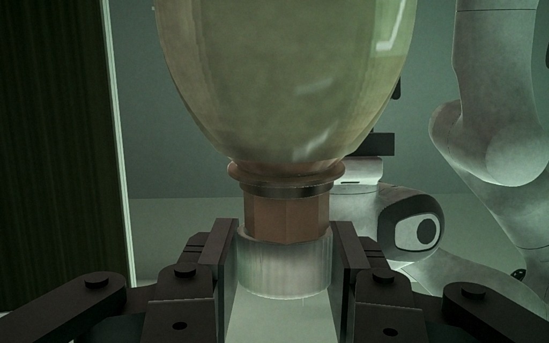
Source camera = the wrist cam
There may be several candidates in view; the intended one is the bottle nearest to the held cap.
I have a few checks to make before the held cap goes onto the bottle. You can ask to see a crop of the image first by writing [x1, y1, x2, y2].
[210, 170, 360, 320]
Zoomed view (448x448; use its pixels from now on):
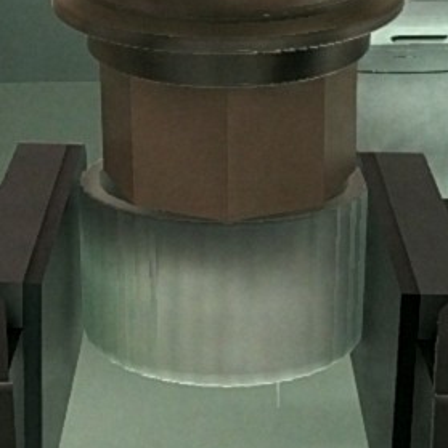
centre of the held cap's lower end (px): [223, 176]
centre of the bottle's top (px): [229, 169]
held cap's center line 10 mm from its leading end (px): [223, 273]
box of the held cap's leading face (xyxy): [79, 139, 369, 222]
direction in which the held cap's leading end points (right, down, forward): [0.00, -0.99, -0.17]
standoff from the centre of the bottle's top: 3.5 mm
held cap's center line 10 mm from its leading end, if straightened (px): [224, 268]
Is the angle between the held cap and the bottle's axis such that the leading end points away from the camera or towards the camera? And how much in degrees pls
6° away
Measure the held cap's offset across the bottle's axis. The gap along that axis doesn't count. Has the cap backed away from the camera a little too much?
Yes
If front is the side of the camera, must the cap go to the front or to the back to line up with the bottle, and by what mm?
To the front, 6.7 mm.
